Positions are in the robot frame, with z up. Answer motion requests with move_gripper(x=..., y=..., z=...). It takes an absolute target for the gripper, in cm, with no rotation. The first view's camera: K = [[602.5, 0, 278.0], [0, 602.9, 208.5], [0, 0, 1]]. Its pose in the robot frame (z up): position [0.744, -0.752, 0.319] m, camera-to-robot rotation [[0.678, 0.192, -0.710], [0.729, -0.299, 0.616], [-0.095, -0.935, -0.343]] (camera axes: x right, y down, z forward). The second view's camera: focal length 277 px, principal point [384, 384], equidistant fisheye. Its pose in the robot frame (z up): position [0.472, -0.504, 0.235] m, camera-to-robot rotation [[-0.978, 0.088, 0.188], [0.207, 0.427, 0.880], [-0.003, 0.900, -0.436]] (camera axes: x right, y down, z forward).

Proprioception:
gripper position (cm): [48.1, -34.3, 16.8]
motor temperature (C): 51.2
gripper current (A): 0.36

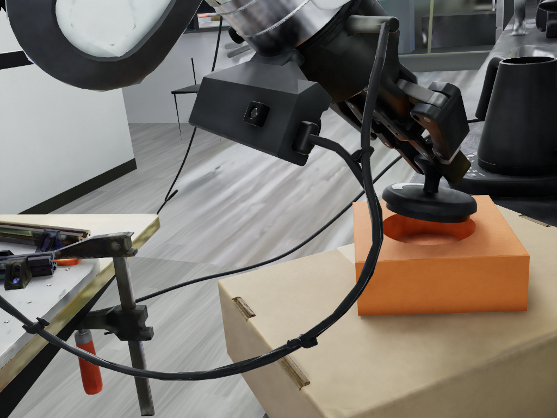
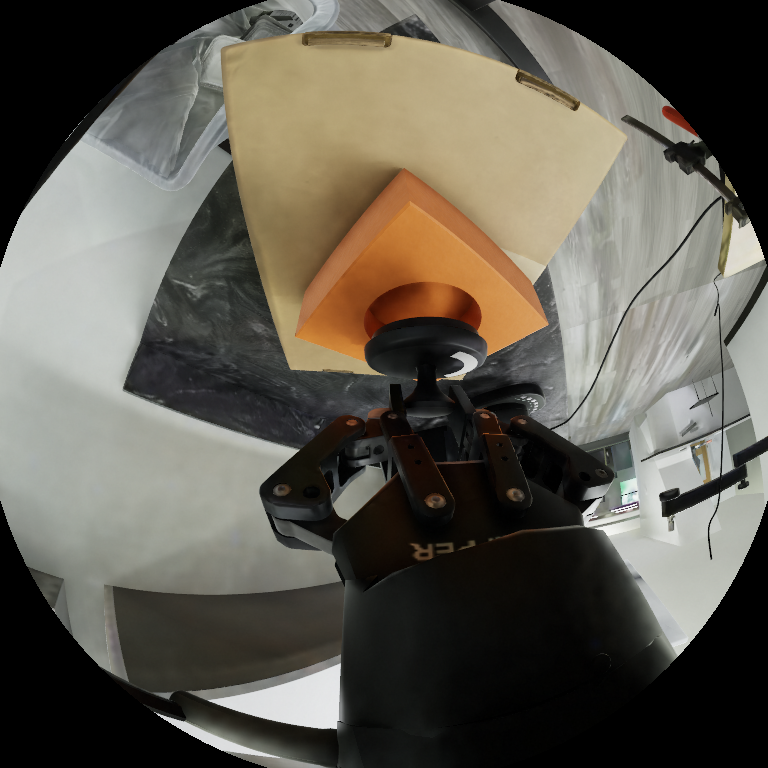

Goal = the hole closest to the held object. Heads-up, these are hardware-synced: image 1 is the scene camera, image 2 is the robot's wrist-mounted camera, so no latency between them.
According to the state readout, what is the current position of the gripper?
[48.1, -34.3, 16.8]
